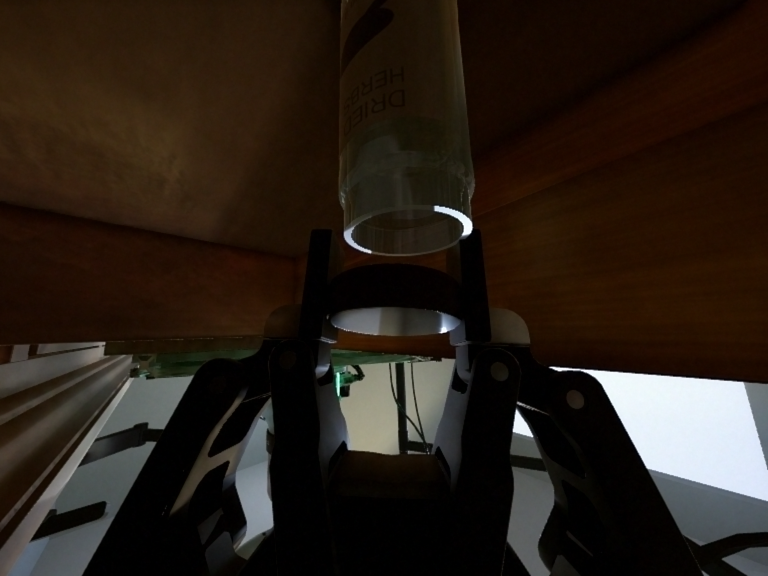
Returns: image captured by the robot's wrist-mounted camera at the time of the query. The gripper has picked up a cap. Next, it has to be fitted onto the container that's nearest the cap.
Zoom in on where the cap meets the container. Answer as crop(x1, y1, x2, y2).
crop(260, 150, 510, 400)
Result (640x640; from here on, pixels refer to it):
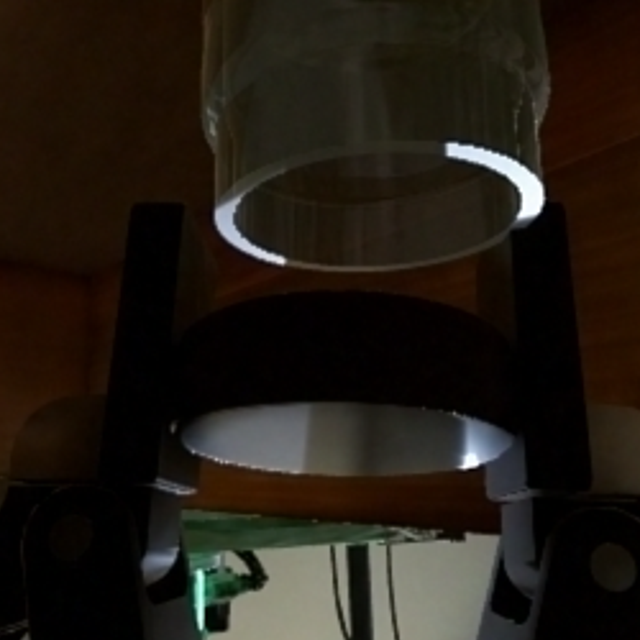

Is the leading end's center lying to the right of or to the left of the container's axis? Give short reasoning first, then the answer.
Leading end at (343, 361), container at (375, 223)
Gap along the axis ≈ 14.8 mm
Pushed straight on, it lands at (339, 258)
Its miss has a component of 37.8 px left
Scale that way ≈ 7.62 px/mm
Offset = 37.8 / 7.62 = 5.0 mm
Answer: left

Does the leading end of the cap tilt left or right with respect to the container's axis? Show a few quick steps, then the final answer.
Leading end at (343, 361)
10 mm back along its center line: (341, 432)
If it were straight, that would be at (345, 434)
The difference has a component of 3.6 px left
At about 7.52 px/mm, that's 3.6 / 7.52 = 0.5 mm
Its rear end leans asin(0.5 / 10) = 3° that way, so its leading end points right
Answer: right

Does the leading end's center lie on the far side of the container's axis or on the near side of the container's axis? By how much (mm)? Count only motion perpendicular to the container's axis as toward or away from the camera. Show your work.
Leading end at (343, 361), container at (375, 223)
Gap along the axis ≈ 14.8 mm
Pushed straight on, it lands at (339, 258)
Its miss has a component of 31.9 px to the far side
Scale that way ≈ 2.65 px/mm
Offset = 31.9 / 2.65 = 12.0 mm
Answer: 12.0 mm to the far side

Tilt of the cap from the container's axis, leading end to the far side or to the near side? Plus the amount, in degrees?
11° to the far side

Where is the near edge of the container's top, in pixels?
(379, 142)

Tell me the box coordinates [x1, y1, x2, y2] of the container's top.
[216, 141, 543, 272]

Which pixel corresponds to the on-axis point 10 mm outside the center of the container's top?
(379, 303)
